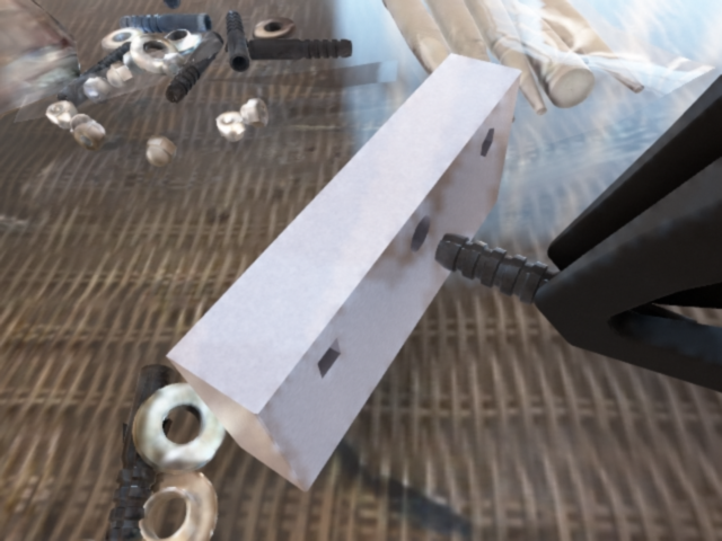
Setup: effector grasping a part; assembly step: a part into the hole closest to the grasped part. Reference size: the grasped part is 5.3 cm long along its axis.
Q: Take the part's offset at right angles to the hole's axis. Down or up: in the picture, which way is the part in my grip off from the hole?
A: down
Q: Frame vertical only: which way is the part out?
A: Toward the bottom
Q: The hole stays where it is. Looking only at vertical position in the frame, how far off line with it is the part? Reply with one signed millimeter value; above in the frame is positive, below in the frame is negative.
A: -1 mm
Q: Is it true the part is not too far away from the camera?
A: Yes
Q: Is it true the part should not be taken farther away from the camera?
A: No
